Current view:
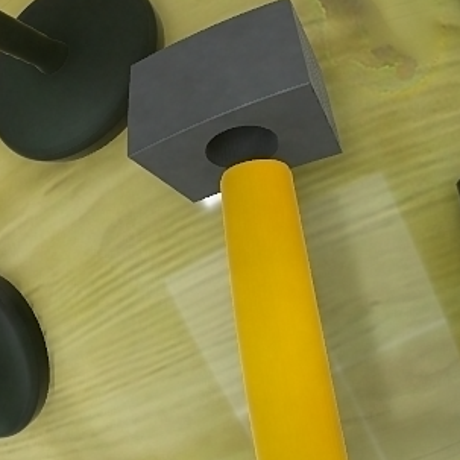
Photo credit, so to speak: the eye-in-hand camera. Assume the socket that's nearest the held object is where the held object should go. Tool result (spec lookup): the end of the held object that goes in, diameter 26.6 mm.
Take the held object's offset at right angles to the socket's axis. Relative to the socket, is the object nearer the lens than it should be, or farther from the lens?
Nearer
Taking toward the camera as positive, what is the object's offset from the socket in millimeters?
5.5 mm
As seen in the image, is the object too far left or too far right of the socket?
Too far right
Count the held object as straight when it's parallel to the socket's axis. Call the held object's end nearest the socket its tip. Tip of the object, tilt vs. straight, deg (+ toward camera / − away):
8.6°
